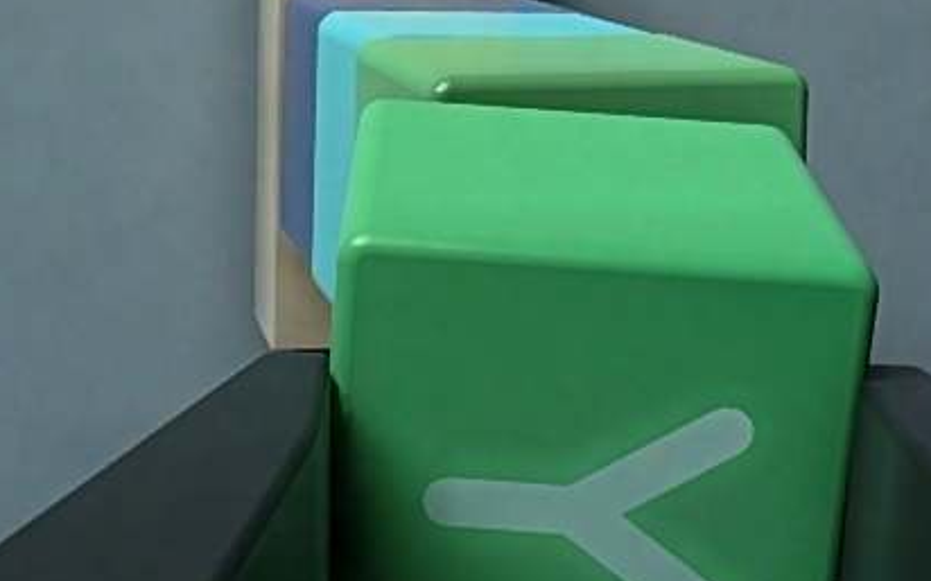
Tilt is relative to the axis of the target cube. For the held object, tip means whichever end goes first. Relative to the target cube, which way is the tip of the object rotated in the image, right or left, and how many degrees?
Right, 13 degrees

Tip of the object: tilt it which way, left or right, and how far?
13° to the left

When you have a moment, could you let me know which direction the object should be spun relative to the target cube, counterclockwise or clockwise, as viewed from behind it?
Counterclockwise

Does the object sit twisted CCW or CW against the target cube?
It sits twisted 3° CW.

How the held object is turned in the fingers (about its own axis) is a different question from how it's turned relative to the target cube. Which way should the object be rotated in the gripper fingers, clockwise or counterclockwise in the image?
Counterclockwise

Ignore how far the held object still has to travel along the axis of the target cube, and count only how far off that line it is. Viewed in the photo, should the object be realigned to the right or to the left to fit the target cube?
Right

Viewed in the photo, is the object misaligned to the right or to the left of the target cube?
Left

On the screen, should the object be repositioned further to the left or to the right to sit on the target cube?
It should be repositioned further to the right.

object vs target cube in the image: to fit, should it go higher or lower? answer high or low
high

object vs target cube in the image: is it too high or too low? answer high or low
low

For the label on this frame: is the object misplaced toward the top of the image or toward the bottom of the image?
Bottom

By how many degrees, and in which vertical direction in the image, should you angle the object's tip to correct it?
7° down
